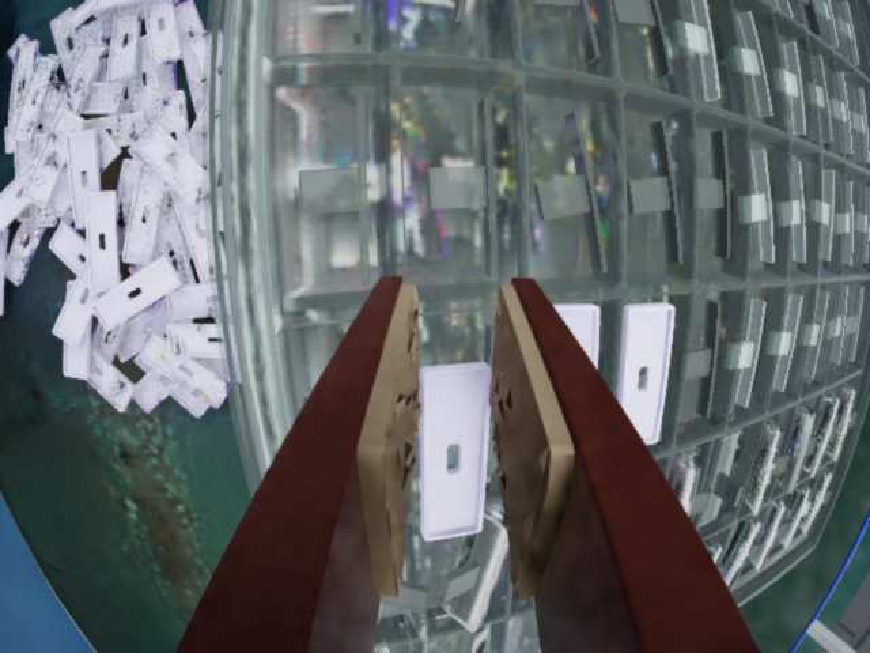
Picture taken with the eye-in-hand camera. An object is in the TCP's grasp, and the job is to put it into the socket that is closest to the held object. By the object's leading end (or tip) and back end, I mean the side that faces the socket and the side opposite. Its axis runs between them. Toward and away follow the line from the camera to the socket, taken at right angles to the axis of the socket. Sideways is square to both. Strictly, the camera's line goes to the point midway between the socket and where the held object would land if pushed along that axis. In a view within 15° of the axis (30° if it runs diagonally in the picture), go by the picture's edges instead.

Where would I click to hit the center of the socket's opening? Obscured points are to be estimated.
[468, 417]
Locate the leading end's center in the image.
[451, 454]
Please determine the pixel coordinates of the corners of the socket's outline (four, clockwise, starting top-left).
[408, 316], [521, 306], [514, 493], [419, 512]
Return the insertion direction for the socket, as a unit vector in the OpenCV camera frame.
[-0.26, -0.23, 0.94]
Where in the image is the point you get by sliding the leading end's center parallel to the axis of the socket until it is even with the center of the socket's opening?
[444, 443]
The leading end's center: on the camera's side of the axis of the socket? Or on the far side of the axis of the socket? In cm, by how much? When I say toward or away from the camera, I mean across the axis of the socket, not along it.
Far side, 0.17 cm
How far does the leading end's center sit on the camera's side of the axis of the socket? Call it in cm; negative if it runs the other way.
-0.17
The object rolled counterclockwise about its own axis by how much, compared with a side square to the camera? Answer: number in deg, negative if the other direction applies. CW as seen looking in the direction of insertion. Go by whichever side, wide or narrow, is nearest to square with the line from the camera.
-25
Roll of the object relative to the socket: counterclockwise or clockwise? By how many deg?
Clockwise, 2 degrees
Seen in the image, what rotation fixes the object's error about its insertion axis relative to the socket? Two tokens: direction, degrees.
anticlockwise 2
